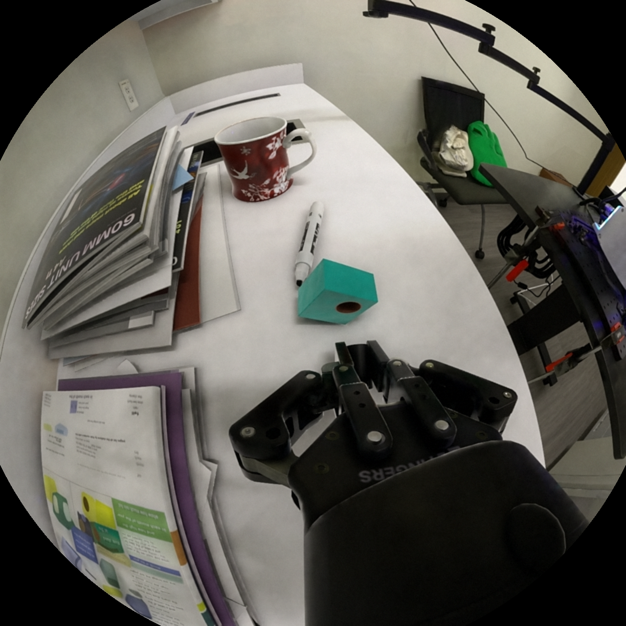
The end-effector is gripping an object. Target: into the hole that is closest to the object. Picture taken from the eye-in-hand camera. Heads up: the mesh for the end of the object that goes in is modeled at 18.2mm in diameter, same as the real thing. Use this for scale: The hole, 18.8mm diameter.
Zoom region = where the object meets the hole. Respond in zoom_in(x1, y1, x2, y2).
zoom_in(300, 290, 410, 400)
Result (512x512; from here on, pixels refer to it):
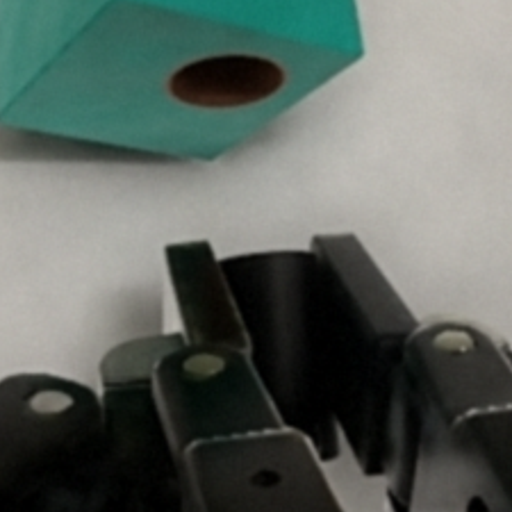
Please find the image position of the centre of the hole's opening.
[226, 82]
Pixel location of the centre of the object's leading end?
[265, 257]
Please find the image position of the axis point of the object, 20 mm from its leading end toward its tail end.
[275, 385]
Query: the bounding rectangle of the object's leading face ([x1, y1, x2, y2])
[212, 249, 317, 265]
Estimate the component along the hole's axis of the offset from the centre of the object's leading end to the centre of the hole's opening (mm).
28.7 mm
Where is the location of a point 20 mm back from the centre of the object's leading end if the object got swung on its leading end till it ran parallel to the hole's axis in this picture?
[275, 383]
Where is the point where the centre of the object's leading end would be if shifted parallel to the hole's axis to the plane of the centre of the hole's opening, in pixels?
[248, 92]
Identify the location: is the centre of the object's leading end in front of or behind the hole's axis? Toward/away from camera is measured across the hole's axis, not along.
behind
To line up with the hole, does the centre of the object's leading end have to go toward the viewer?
yes
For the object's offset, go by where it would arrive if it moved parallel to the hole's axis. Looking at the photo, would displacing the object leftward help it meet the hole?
Yes
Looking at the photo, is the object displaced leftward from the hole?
No
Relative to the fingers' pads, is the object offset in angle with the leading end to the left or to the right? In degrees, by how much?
left, 0.3°
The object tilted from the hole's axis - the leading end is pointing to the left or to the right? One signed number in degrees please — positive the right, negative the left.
-0.2
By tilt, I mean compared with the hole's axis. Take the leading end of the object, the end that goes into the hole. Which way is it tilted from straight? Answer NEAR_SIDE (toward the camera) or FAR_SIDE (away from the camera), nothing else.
NEAR_SIDE
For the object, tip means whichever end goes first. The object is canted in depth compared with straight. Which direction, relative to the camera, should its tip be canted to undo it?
Away from the camera
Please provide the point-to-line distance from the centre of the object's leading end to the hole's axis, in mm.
5.7 mm
